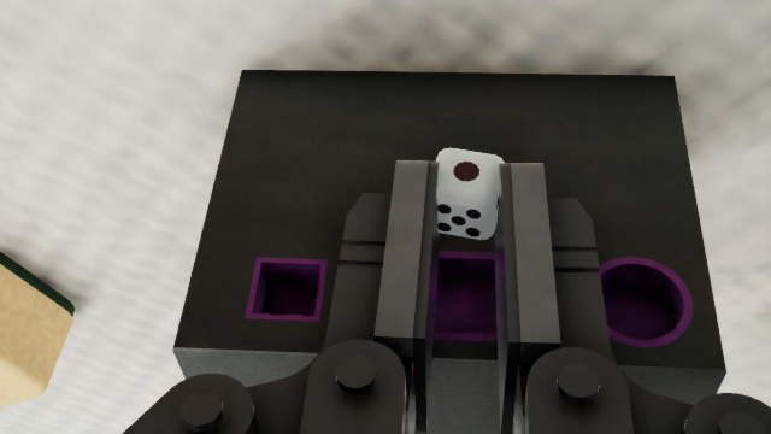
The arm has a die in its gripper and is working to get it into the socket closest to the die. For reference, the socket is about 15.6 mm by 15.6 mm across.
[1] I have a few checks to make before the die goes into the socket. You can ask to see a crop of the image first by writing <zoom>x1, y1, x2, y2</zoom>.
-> <zoom>300, 140, 580, 420</zoom>
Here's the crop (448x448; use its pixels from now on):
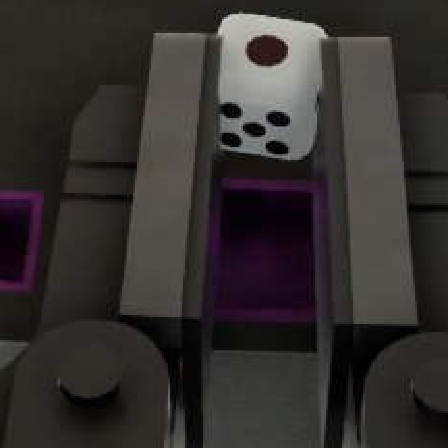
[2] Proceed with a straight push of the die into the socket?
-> No. Twist the die 10.7° counterclockwise, as seen from its rear end. Shift the die 5.4 mm closer to the camera. Then slide it straight in.
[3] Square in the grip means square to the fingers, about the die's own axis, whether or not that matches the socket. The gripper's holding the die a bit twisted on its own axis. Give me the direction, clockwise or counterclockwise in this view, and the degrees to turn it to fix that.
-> Counterclockwise, 10.8°
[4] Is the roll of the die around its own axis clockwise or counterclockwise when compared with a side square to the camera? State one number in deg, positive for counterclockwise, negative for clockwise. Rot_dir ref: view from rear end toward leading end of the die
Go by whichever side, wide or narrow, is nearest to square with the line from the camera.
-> -10.7
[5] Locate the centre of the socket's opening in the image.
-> (256, 247)
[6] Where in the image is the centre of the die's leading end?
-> (265, 120)
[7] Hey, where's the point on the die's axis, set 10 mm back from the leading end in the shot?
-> (266, 58)
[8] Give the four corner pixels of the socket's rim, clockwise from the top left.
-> (188, 187), (326, 192), (327, 311), (181, 305)
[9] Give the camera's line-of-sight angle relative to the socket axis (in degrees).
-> 33.6°
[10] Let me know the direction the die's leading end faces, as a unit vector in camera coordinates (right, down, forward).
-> [0.05, 0.61, 0.79]
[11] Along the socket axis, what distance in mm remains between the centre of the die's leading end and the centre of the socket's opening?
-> 15.6 mm
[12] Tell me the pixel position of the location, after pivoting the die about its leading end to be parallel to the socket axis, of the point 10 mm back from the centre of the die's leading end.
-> (267, 57)
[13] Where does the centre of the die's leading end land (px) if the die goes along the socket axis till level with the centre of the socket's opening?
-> (262, 207)
